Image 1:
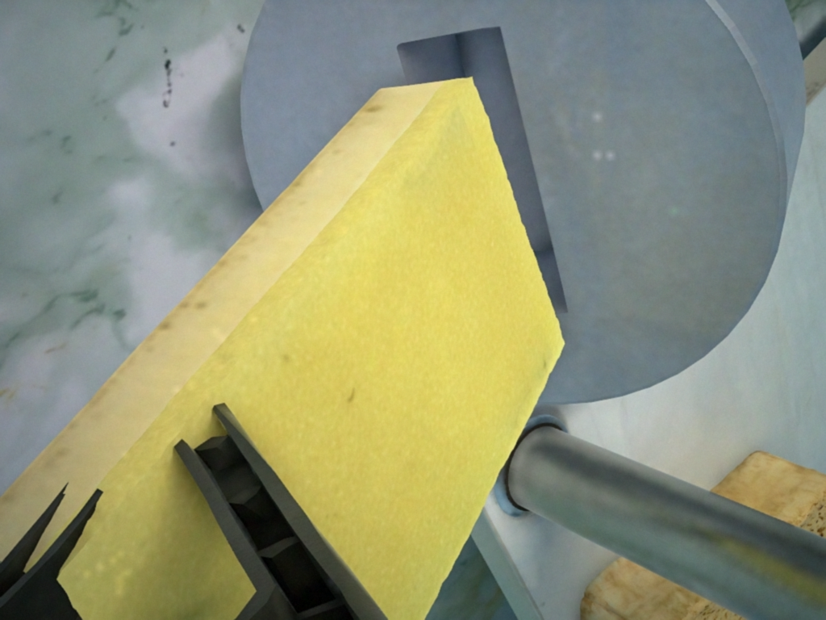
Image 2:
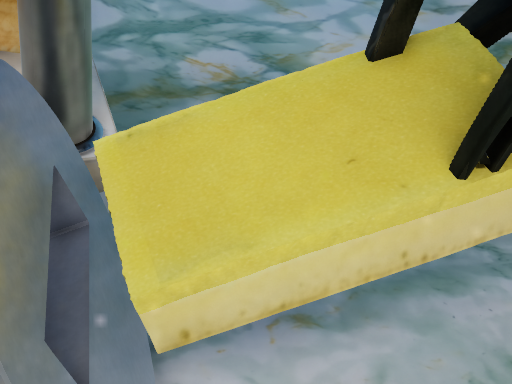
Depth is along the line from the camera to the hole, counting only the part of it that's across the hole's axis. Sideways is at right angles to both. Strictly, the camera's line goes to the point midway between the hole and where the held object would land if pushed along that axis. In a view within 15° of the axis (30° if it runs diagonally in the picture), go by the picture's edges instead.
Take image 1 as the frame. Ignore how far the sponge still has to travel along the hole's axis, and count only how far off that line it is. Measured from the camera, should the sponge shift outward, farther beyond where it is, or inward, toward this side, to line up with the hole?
Outward
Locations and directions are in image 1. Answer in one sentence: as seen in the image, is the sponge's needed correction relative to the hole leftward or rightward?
Its needed correction is leftward.
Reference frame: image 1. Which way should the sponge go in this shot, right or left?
It should go left.
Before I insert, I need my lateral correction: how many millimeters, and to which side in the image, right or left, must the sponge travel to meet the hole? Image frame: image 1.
3.4 mm, left
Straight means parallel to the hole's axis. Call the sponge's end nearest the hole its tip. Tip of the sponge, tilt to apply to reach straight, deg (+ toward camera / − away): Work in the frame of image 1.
-10°
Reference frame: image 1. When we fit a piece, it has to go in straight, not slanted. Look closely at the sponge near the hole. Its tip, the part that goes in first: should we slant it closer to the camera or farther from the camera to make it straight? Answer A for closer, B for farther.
B
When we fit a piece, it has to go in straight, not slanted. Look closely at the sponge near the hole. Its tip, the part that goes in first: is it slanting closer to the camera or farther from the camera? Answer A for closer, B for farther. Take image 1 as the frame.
A
